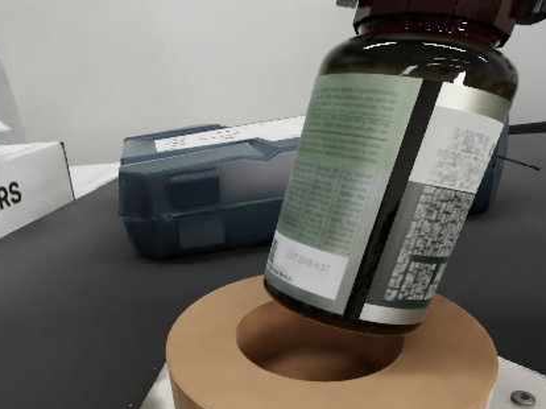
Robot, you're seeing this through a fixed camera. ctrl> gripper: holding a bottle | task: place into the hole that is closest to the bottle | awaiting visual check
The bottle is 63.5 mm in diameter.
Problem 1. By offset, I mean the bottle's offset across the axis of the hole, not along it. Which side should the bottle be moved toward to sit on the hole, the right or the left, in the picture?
left
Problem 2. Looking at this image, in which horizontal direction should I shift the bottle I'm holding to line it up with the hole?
To the left.
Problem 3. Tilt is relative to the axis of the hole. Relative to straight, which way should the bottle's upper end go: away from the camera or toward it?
Its upper end should go toward the camera.
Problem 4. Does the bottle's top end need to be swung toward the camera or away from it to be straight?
The top end needs to be swung toward the camera.
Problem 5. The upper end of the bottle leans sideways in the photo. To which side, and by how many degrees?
Right, 14.5°
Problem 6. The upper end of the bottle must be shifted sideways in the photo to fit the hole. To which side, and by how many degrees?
Left, 14.5°
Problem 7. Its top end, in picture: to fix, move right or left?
left
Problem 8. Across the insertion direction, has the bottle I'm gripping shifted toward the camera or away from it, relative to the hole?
It has shifted away from the camera.
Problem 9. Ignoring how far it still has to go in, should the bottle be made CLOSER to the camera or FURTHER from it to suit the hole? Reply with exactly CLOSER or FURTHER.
CLOSER
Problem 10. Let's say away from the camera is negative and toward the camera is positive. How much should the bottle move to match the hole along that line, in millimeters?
+4.3 mm
